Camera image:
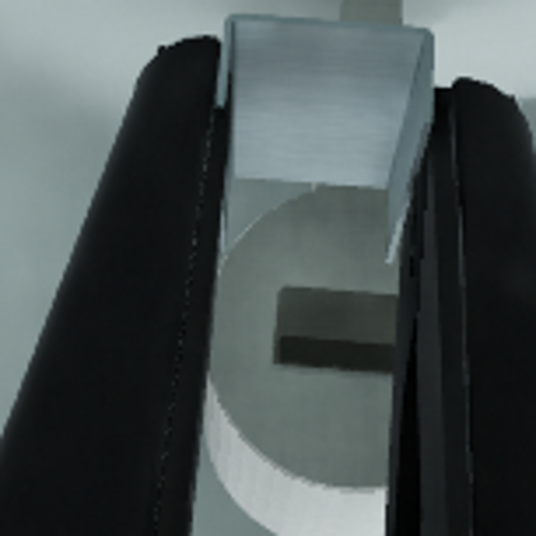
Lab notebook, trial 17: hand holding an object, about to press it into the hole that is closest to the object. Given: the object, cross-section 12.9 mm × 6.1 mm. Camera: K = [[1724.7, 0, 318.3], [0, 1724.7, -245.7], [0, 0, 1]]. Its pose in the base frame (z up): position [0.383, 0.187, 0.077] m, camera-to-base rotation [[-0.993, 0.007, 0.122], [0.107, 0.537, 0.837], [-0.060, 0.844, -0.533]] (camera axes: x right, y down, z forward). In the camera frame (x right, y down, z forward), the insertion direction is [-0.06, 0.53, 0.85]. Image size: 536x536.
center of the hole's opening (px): (353,330)
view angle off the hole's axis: 14 degrees
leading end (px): (307,216)
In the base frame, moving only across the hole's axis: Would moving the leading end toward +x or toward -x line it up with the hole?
-x
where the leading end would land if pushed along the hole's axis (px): (293,301)
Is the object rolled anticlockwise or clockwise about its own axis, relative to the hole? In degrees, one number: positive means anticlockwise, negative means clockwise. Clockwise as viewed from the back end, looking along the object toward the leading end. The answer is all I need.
0
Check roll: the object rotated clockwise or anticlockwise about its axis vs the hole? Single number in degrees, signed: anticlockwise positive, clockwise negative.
0
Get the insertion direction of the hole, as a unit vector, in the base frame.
[0.16, 0.99, 0.00]
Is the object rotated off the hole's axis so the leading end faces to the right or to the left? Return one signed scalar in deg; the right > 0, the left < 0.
1
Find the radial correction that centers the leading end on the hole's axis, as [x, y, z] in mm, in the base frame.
[-5.3, 0.9, 2.1]
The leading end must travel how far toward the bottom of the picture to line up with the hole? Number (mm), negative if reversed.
2.4
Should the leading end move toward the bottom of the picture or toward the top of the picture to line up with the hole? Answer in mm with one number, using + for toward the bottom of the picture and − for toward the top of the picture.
2.4
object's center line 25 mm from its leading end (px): (323,93)
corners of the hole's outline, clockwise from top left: (278,284), (433,297), (430,377), (272,364)
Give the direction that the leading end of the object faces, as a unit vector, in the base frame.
[0.15, 0.99, 0.00]
